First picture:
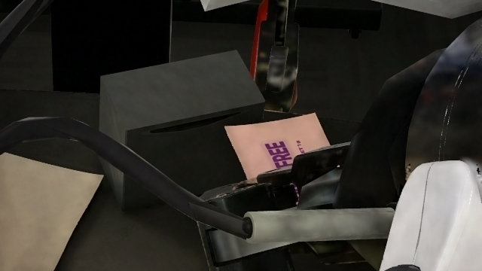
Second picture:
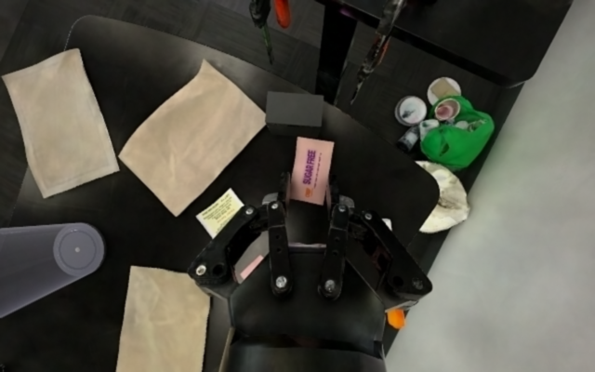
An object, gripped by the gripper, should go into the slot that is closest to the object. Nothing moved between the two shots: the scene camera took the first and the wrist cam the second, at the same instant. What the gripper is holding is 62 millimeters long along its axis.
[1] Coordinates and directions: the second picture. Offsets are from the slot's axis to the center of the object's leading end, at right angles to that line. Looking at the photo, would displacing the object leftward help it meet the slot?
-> Yes
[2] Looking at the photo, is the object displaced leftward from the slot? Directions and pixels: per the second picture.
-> No
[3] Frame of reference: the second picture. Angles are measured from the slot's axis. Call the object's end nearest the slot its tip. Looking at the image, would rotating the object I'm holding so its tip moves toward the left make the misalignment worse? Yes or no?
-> No
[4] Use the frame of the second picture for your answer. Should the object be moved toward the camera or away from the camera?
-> away from the camera
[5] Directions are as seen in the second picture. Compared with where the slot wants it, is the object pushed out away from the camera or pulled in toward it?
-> Pulled in
